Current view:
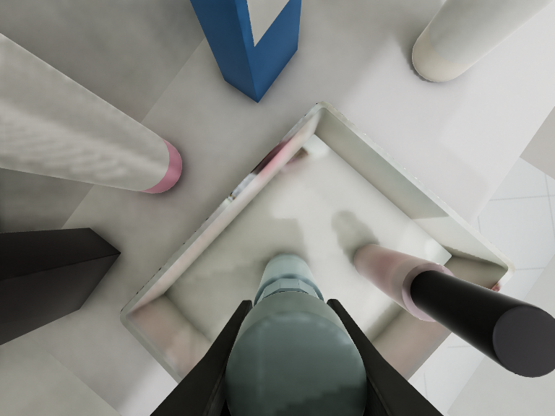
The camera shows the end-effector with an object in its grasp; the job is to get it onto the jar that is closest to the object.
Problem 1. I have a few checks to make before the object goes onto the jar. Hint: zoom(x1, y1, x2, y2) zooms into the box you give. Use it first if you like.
zoom(190, 206, 400, 416)
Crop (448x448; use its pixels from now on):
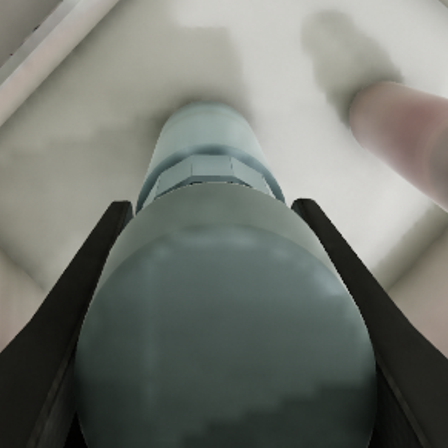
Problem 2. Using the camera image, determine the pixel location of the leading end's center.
(217, 298)
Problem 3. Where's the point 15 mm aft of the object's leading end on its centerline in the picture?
(224, 381)
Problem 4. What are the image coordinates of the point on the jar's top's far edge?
(218, 342)
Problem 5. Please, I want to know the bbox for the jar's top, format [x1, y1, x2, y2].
[133, 175, 294, 341]
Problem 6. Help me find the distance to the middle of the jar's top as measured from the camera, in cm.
9.8 cm
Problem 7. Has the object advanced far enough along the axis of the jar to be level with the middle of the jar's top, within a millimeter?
No
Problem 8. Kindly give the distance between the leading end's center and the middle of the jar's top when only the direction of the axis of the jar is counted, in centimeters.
1.53 cm
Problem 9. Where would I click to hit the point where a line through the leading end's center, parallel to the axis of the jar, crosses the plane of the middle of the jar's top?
(214, 246)
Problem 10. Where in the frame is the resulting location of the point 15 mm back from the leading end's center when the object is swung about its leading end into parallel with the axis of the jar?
(223, 381)
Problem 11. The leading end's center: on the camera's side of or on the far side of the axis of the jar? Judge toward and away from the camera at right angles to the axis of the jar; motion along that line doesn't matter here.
Camera's side
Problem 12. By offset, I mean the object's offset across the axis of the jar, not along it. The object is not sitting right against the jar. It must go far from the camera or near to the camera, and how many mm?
Far from the camera, by 2.4 mm.
